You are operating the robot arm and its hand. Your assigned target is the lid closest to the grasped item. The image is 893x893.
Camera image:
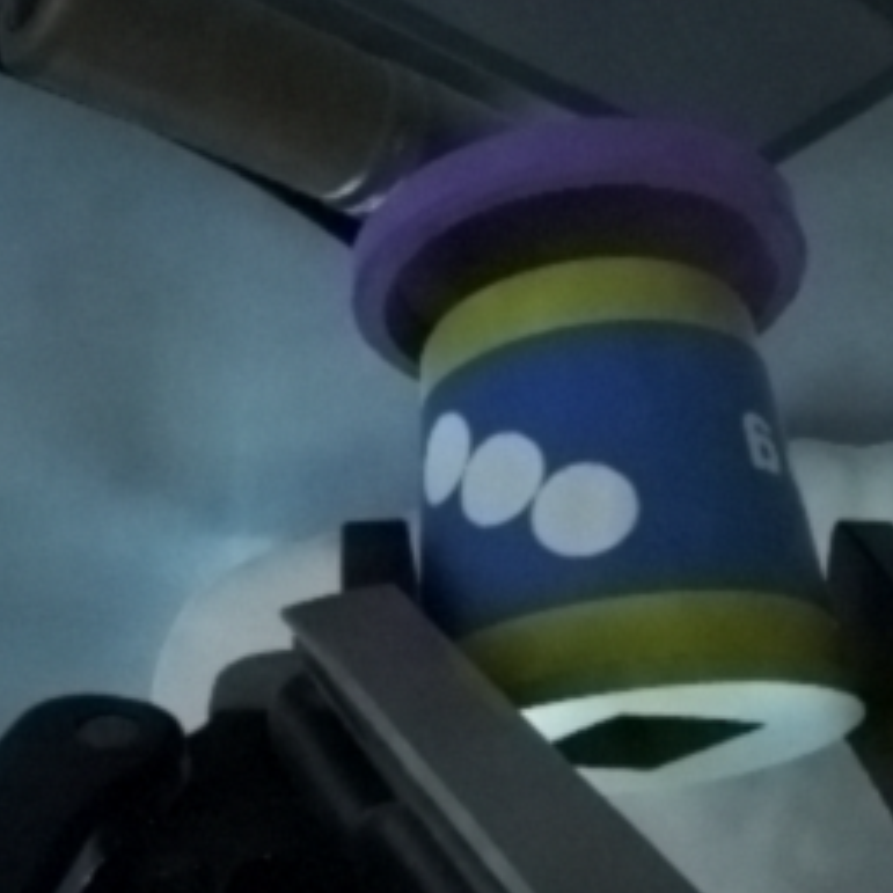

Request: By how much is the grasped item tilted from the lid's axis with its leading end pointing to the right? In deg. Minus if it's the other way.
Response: -1

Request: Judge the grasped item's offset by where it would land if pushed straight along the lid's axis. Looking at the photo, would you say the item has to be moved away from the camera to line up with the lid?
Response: No

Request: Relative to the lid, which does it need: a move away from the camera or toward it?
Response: toward

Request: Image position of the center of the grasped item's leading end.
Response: (585, 341)

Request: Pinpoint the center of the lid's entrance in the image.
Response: (581, 299)

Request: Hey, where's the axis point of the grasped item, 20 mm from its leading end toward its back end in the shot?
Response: (607, 503)

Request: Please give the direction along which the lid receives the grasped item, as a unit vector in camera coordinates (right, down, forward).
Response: [-0.03, -0.90, 0.43]

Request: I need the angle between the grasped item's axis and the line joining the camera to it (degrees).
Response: 62

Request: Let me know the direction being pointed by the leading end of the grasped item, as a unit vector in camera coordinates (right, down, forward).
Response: [-0.05, -0.91, 0.41]

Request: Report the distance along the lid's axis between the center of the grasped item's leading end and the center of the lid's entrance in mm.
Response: 2.2 mm

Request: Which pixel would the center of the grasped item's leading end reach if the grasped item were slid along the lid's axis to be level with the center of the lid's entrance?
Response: (583, 324)

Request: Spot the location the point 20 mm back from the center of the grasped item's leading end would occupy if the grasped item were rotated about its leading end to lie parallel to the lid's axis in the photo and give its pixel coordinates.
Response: (605, 501)
